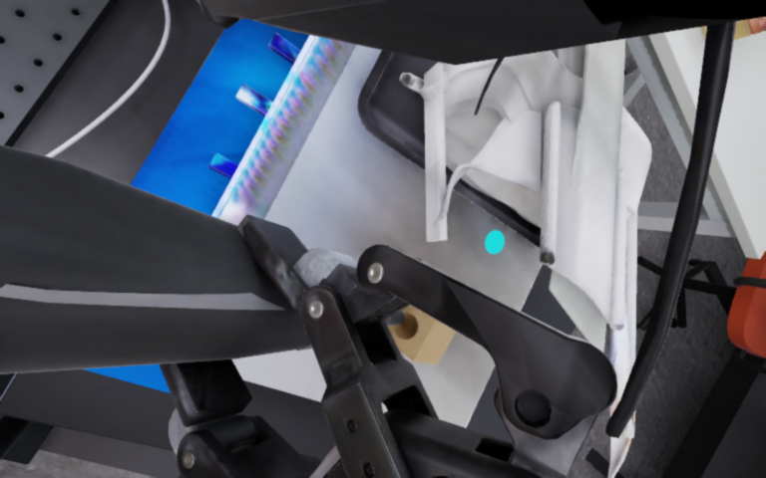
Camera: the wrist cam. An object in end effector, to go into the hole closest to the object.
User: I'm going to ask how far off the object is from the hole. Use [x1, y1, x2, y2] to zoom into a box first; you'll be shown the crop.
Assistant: [350, 270, 450, 370]
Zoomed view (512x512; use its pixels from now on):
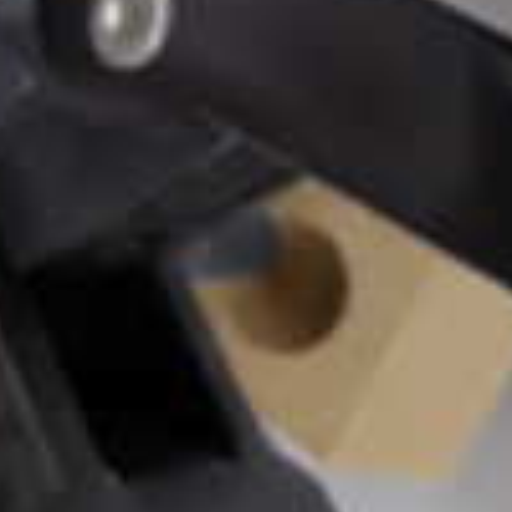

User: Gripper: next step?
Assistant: Tilt the object's tail end 4° toward the top of the picture and 3° further from the camera, pivoting on its leading end. Shift the object 4 mm toward the bottom of the picture and 3 mm nearer to the camera. Then slide it straight in.
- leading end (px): (246, 241)
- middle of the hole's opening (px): (286, 286)
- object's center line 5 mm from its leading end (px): (229, 239)
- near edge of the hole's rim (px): (345, 303)
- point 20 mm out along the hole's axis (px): (215, 266)
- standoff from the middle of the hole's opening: 9 mm
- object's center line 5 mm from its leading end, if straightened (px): (228, 236)
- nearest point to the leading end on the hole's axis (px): (255, 277)
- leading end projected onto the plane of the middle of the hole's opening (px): (277, 251)
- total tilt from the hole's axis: 5°
